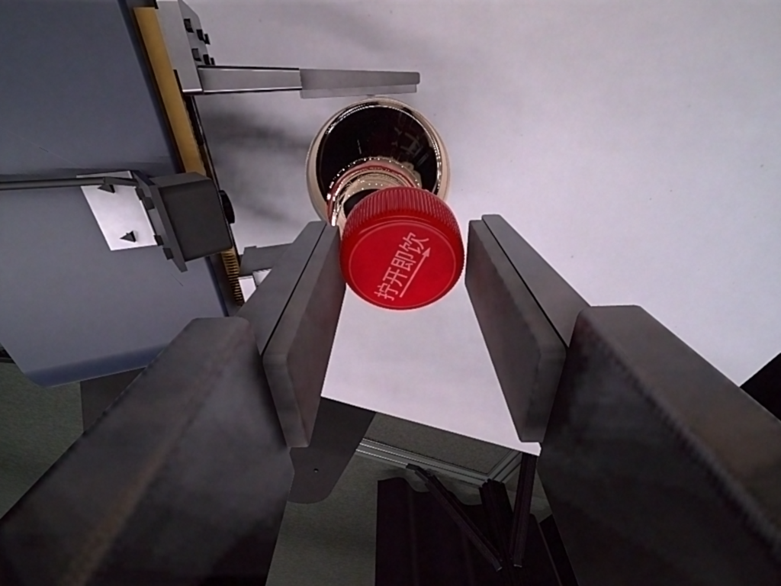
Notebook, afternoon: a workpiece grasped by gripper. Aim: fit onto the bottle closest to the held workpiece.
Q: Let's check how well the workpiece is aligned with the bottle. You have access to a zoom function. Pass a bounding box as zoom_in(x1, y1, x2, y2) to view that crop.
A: zoom_in(310, 130, 540, 360)
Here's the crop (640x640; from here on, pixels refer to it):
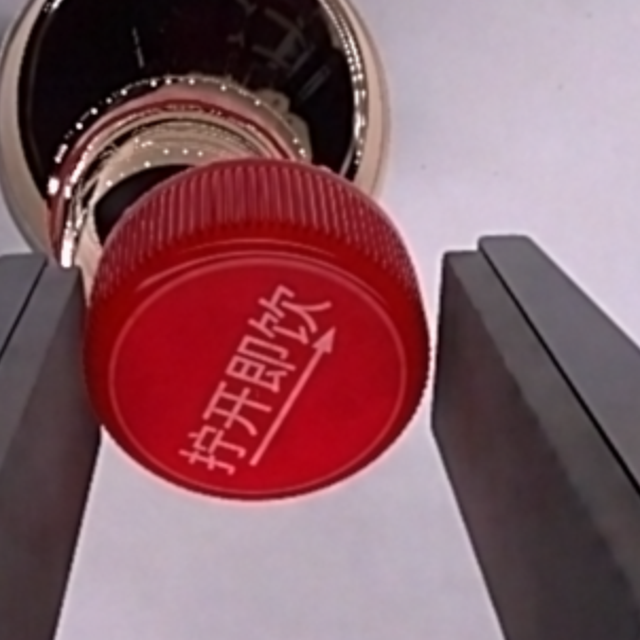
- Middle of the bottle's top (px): [179, 270]
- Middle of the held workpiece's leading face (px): [253, 304]
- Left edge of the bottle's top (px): [57, 270]
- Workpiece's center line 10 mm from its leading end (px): [256, 369]
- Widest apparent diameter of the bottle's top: 243 px
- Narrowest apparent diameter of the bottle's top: 230 px
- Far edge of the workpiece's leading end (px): [249, 427]
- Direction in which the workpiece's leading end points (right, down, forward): [0.00, -0.67, 0.75]
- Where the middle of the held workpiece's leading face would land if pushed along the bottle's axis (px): [249, 263]

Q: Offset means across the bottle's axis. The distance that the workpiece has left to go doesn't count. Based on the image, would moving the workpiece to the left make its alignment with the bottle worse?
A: No

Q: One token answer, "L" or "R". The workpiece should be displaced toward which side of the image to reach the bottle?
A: L

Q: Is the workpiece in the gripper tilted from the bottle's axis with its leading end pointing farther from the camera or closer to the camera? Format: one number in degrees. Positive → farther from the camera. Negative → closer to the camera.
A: -12

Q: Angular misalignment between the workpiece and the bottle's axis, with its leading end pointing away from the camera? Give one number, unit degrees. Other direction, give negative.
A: -12

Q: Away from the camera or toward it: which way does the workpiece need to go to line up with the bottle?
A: away

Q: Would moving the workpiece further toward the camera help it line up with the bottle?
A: No
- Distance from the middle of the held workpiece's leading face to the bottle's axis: 7.4 mm
